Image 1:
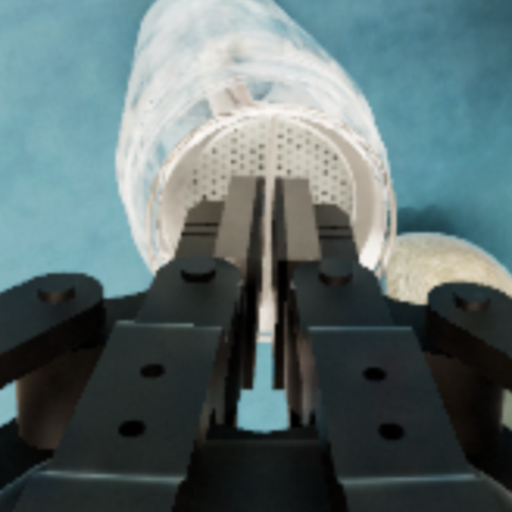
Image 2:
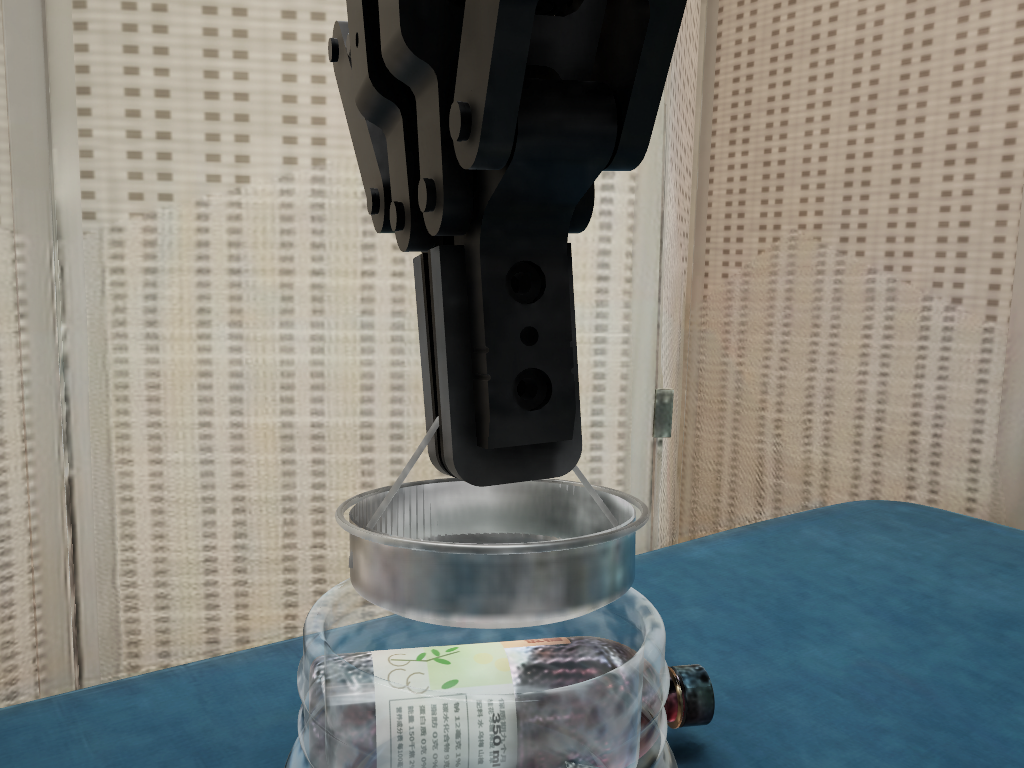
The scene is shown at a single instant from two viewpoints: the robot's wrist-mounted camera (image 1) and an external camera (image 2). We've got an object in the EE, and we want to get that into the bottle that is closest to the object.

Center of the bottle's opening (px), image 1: (263,199)
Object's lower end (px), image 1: (269,202)
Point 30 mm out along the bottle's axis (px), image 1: (281,255)
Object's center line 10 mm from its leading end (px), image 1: (271,219)
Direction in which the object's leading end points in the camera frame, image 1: [-0.10, -0.19, 0.98]
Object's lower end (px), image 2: (493,586)
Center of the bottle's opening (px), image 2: (485,611)
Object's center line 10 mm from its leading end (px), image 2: (493,527)
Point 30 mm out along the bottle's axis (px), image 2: (489,435)
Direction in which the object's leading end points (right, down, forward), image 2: [0.00, 1.00, 0.08]
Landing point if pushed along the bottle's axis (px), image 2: (492,612)
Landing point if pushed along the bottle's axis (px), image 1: (266,195)
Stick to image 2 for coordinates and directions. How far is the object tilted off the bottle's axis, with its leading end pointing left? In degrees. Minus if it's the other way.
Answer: -1
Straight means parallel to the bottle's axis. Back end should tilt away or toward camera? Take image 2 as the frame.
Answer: toward
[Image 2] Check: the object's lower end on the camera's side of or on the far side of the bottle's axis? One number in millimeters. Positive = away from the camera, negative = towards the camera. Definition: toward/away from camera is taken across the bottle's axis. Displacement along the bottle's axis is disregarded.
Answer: 0
